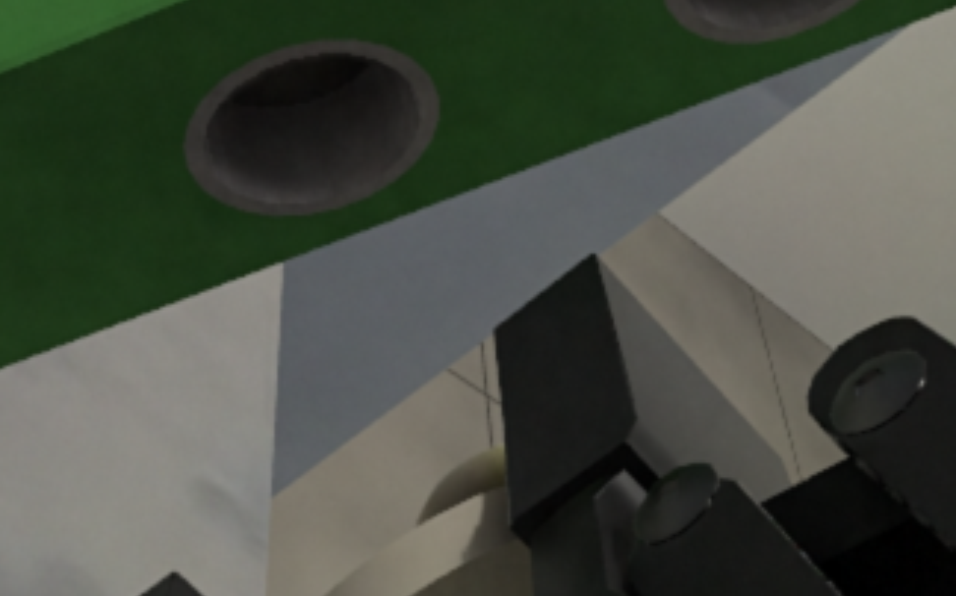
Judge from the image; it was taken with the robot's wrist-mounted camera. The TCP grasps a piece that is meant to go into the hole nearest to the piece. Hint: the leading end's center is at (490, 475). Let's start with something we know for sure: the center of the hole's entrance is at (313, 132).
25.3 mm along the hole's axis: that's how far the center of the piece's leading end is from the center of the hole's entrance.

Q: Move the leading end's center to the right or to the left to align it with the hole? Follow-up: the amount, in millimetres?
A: left, 4.9 mm
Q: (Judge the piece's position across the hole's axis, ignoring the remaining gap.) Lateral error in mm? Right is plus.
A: 4.9 mm
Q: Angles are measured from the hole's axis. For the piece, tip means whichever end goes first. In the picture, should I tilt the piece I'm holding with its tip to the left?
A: No
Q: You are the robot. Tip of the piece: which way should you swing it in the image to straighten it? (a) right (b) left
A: a
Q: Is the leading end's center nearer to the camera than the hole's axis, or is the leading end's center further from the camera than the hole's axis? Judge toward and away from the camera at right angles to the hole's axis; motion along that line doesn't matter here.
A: further
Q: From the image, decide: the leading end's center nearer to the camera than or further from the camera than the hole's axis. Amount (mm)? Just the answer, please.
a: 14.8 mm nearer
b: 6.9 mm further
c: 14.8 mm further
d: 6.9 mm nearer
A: b
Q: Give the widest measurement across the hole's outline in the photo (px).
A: 222 px
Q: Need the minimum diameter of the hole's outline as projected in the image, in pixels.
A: 144 px
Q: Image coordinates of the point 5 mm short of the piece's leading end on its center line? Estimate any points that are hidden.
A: (521, 540)
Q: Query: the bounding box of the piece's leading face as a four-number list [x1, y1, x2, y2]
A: [411, 421, 567, 526]
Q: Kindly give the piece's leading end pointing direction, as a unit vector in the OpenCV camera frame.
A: [-0.36, -0.72, 0.59]
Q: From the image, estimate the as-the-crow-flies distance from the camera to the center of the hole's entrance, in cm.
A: 12.7 cm
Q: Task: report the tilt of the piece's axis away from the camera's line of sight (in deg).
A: 62 degrees
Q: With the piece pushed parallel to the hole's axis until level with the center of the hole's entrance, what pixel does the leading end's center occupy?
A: (398, 173)
